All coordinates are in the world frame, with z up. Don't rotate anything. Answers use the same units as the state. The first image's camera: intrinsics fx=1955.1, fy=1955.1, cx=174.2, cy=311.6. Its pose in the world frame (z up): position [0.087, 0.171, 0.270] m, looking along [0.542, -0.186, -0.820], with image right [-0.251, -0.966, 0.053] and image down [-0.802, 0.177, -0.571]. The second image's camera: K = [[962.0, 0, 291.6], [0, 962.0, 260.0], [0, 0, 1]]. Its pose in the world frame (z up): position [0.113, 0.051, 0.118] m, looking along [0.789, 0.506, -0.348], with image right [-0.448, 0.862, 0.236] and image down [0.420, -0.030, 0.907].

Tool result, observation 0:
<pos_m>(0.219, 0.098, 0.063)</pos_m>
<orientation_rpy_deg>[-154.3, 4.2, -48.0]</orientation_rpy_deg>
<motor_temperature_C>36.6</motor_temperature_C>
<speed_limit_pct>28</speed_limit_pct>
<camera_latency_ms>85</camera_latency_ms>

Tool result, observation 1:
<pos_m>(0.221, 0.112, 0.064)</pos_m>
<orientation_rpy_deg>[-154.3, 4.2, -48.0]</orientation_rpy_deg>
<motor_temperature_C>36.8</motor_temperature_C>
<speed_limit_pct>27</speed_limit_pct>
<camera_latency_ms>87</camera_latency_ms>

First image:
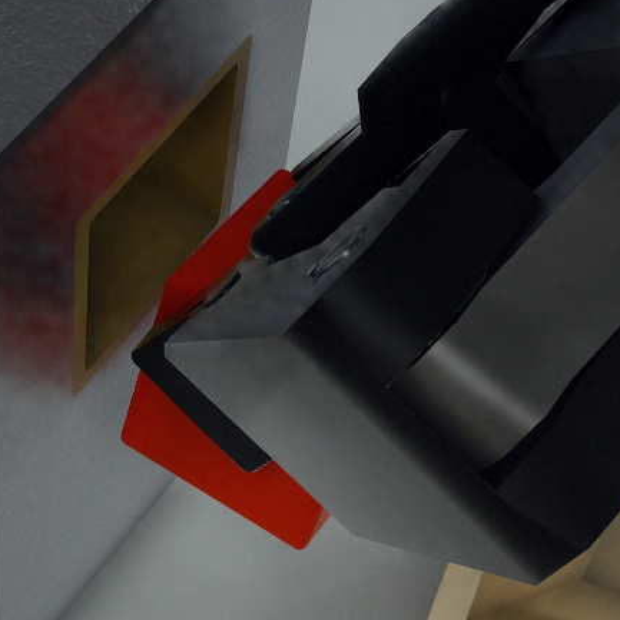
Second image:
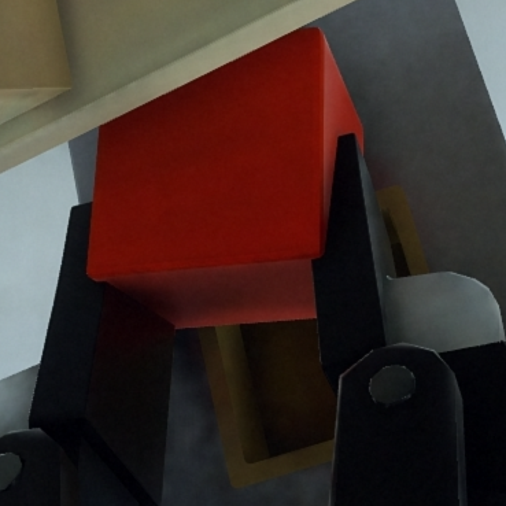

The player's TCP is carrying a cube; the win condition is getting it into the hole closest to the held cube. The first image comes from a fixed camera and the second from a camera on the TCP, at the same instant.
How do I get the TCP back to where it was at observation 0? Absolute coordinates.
(0.219, 0.098, 0.063)

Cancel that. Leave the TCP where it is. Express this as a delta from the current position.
(0.000, 0.000, 0.000)
